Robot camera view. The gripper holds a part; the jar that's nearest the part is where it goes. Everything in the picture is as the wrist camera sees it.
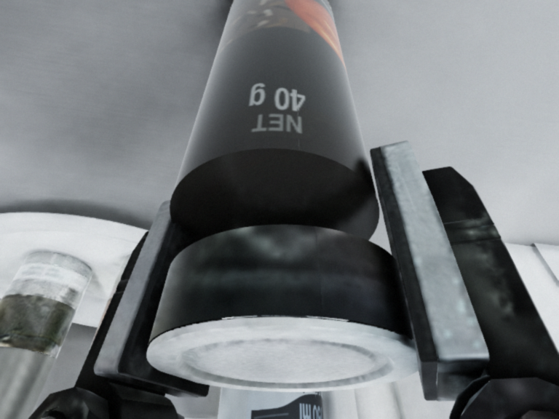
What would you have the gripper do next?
Shift the part 2.1 mm left and 2.5 mm to the near side. Then slide it straight on.
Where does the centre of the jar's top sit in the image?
(274, 227)
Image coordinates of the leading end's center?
(284, 290)
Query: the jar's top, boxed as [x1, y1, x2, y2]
[168, 148, 379, 273]
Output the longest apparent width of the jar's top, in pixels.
211 px
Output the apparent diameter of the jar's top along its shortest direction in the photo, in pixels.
124 px
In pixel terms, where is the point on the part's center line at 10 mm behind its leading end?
(284, 350)
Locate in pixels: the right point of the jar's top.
(377, 229)
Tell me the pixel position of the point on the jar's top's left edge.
(172, 225)
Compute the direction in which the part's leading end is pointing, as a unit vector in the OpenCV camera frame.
[0.02, -0.78, 0.63]
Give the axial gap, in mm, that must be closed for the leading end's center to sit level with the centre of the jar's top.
12.2 mm
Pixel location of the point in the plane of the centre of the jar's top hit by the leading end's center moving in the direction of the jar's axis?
(285, 234)
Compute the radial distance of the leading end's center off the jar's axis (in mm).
3.2 mm
